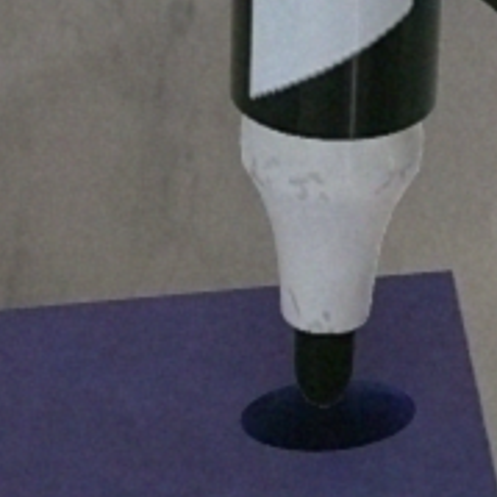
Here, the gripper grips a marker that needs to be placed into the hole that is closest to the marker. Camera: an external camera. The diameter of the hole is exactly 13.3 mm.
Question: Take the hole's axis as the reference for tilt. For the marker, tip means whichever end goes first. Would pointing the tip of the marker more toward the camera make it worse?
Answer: No

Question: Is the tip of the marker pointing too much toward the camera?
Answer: No

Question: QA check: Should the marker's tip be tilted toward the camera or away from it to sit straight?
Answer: The tip should be tilted 5° toward the camera.

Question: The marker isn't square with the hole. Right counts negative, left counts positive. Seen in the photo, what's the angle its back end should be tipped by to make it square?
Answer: 6°
